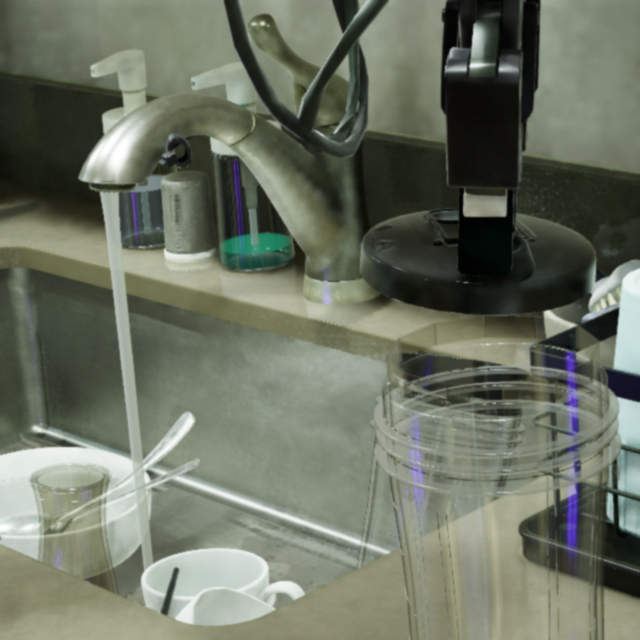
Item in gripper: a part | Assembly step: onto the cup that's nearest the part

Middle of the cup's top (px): (492, 348)
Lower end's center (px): (476, 274)
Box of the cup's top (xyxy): [387, 315, 598, 385]
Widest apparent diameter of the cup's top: 212 px
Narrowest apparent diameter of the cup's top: 71 px
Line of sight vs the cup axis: 70 deg
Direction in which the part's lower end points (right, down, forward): [-0.03, 0.93, 0.36]
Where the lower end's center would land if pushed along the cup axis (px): (480, 345)

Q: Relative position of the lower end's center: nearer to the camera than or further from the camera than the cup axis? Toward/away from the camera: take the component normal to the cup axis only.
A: Further

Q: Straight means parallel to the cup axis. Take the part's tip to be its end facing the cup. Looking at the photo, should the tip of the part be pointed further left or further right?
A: It should be pointed further right.

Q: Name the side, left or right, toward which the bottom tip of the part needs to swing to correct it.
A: right

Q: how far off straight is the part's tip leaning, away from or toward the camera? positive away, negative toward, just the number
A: +2°

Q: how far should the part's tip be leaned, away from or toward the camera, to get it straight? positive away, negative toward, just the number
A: -2°
